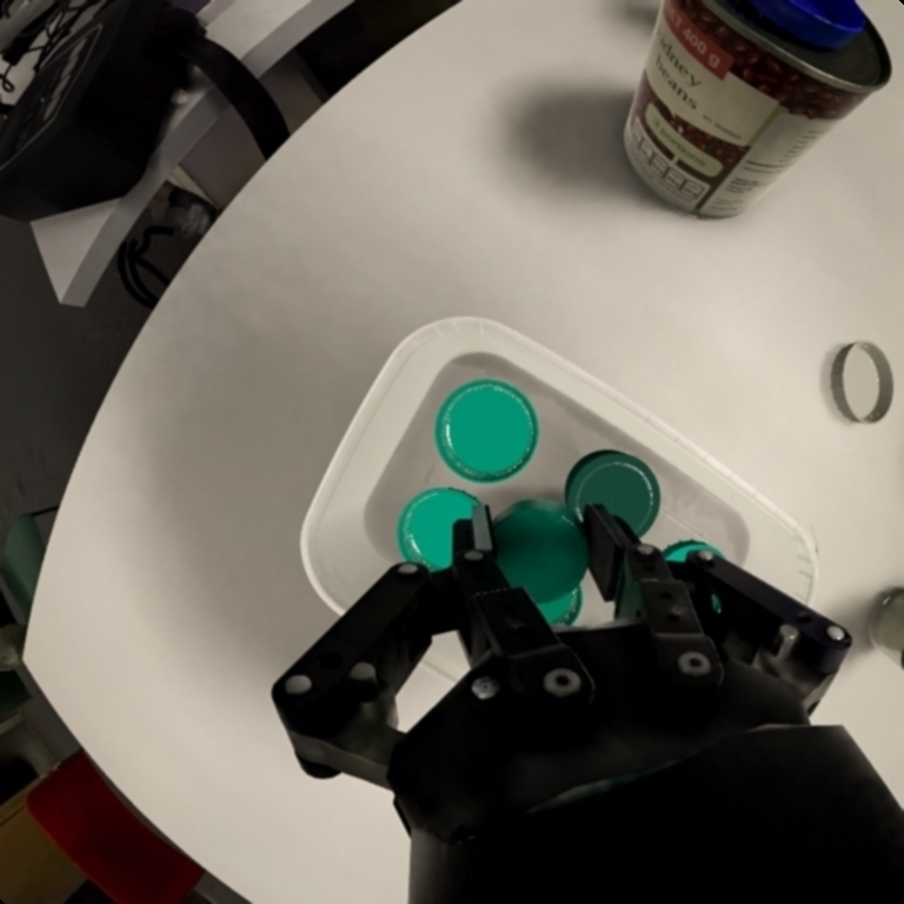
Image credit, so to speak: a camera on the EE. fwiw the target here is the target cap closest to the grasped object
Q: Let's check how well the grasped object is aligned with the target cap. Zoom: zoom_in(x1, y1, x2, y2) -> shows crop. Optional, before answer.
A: zoom_in(390, 350, 790, 750)
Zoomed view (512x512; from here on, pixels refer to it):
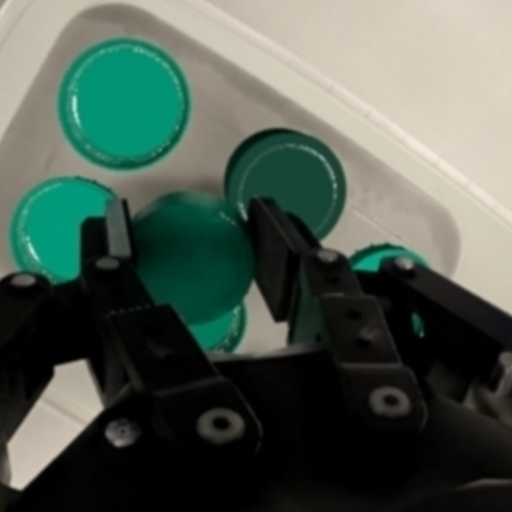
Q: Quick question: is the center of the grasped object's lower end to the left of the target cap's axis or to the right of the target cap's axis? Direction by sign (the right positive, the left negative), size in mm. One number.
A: 1
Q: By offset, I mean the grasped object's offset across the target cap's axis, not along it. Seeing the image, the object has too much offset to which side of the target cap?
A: The right
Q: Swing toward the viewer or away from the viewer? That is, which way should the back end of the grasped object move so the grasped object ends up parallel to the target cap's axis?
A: toward
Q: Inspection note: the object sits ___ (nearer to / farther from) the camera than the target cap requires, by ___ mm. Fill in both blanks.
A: Nearer to, 26 mm
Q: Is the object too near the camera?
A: Yes
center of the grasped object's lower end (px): [187, 253]
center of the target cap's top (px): [185, 323]
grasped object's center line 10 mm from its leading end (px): [186, 268]
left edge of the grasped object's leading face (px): [120, 254]
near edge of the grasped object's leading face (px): [184, 190]
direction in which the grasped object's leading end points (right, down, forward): [0.19, -0.23, 0.95]
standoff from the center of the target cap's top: 4 mm
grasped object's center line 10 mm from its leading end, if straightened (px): [187, 264]
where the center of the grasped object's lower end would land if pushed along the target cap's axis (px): [187, 249]
